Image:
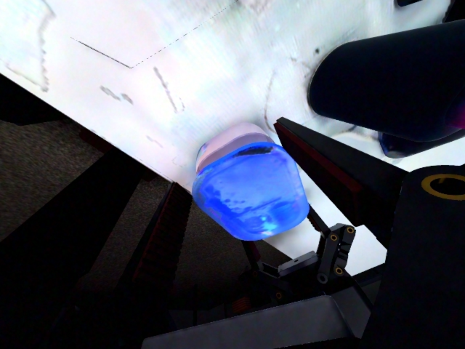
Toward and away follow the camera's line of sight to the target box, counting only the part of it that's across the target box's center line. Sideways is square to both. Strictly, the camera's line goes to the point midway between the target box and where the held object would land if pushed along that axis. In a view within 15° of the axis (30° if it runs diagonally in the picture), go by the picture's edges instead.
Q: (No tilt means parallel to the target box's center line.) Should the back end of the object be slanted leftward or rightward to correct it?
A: It should be slanted rightward.
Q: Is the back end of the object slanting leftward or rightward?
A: It slants leftward.
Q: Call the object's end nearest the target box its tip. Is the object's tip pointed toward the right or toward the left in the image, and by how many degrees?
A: Toward the right, 5°
